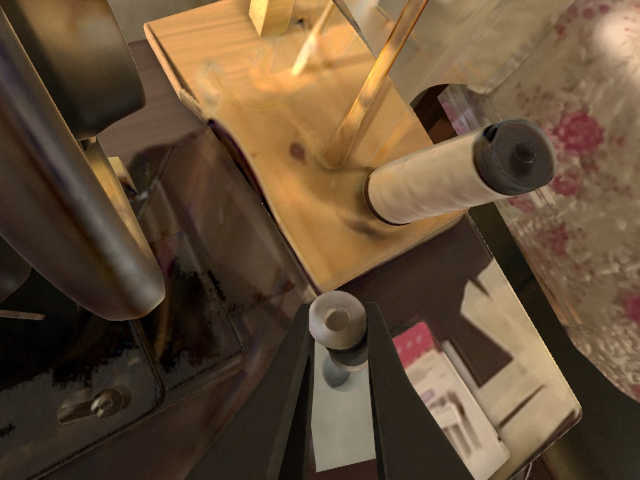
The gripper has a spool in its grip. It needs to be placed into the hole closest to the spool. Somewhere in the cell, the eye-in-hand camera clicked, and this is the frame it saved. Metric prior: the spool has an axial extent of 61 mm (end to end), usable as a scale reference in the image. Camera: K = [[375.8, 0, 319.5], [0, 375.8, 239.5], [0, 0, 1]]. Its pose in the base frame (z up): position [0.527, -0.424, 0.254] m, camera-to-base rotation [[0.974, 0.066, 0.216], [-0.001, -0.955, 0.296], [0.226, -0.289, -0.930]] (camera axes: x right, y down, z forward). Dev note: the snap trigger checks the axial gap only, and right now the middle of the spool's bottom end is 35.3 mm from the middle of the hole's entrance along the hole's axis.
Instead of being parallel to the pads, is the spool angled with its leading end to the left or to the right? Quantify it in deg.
3.2° right
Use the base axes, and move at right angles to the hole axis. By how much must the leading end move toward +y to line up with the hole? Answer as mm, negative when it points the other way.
-9.2
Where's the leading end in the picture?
(352, 349)
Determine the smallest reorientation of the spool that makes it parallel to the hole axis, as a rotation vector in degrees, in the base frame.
[7, 22, 0]
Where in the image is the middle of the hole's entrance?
(344, 368)
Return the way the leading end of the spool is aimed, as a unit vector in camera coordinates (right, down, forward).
[0.16, 0.40, 0.90]
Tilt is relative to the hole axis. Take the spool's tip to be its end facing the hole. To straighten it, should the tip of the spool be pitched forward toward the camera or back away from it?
The tip should be pitched forward toward the camera.
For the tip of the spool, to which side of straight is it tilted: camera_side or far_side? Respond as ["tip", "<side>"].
["tip", "far_side"]
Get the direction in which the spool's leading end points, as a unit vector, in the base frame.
[0.38, -0.12, -0.92]
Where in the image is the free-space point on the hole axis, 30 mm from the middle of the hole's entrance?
(362, 370)
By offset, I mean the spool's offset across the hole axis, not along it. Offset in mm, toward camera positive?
6.8 mm
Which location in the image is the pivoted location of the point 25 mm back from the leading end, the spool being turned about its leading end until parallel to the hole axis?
(371, 348)
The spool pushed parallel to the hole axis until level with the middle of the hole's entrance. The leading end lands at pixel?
(331, 350)
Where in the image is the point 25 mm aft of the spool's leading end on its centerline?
(346, 340)
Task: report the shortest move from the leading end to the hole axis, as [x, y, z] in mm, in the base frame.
[6.6, -9.2, 0.0]
